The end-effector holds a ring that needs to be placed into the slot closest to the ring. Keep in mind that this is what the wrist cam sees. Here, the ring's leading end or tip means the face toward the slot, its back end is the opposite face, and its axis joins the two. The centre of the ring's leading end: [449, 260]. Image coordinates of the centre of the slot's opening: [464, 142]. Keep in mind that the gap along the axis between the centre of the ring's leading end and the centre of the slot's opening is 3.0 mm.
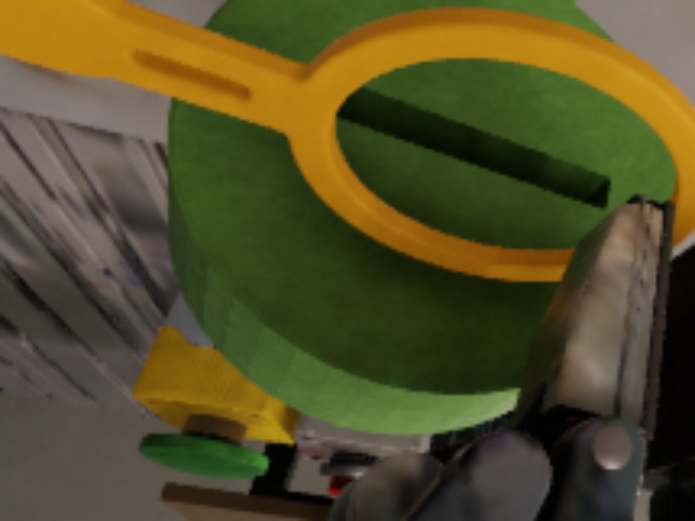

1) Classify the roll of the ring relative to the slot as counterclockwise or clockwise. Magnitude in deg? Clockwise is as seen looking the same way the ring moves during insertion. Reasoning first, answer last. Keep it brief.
Across its leading end, its midline runs from [395, 245] to [499, 274]
Matched to the slot, that would run from [396, 244] to [499, 275]
So it's rolled about 1° counterclockwise
So: Counterclockwise, 1°
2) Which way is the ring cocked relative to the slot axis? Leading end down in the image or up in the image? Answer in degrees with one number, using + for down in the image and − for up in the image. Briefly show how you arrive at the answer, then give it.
Leading end at [449, 260]
50 mm back along its center line: [558, 98]
If it were straight, that would be at [550, 124]
The difference has a component of 28.3 px up in the image
At about 6.34 px/mm, that's 28.3 / 6.34 = 4.5 mm
Its back end leans asin(4.5 / 50) = 5° that way, so its leading end points down in the image
So: 5
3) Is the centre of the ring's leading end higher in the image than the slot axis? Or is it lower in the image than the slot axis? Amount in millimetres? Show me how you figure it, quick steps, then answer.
Leading end at [449, 260], slot at [464, 142]
Gap along the axis ≈ 3.0 mm
Pushed straight in, it lands at [444, 266]
Its miss has a component of 125.2 px down in the image
Scale that way ≈ 4.78 px/mm
Offset = 125.2 / 4.78 = 26.2 mm
So: Lower, 26.2 mm
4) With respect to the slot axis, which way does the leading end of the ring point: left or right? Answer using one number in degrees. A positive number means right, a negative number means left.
-1
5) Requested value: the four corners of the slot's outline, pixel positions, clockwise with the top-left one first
[303, 65], [611, 177], [606, 210], [287, 100]
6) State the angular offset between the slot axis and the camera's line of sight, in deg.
33°
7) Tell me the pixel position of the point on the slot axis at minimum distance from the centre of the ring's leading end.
[468, 135]
